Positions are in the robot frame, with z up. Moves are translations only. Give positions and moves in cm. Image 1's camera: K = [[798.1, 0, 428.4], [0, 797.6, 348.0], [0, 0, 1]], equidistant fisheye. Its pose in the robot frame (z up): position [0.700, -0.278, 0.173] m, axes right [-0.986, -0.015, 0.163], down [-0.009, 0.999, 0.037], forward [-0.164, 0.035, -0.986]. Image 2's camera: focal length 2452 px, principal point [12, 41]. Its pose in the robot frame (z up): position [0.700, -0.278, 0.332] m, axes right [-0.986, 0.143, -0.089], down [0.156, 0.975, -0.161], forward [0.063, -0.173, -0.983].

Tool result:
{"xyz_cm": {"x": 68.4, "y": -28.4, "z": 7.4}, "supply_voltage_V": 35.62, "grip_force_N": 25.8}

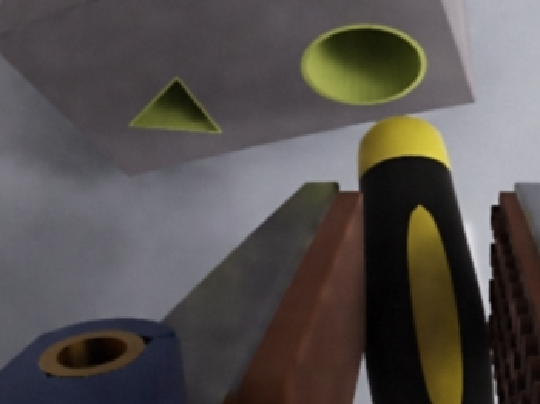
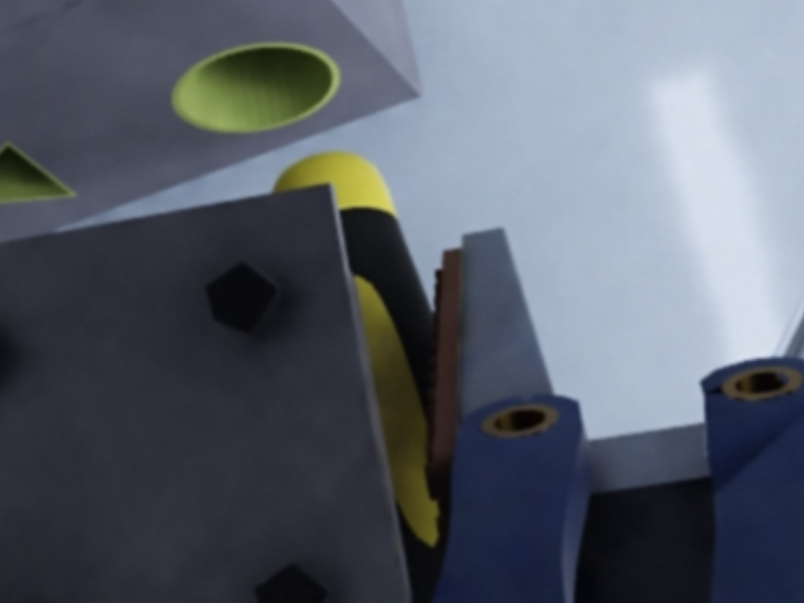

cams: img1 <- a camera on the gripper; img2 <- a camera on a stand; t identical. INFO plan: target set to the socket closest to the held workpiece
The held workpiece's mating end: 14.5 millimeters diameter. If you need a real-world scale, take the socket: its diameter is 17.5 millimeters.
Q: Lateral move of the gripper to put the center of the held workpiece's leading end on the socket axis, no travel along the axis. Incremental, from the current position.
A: {"x": 0.6, "y": -0.2, "z": 0.4}

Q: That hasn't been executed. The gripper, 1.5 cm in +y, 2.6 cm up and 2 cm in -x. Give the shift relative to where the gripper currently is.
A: {"x": -2.0, "y": 1.5, "z": 2.6}
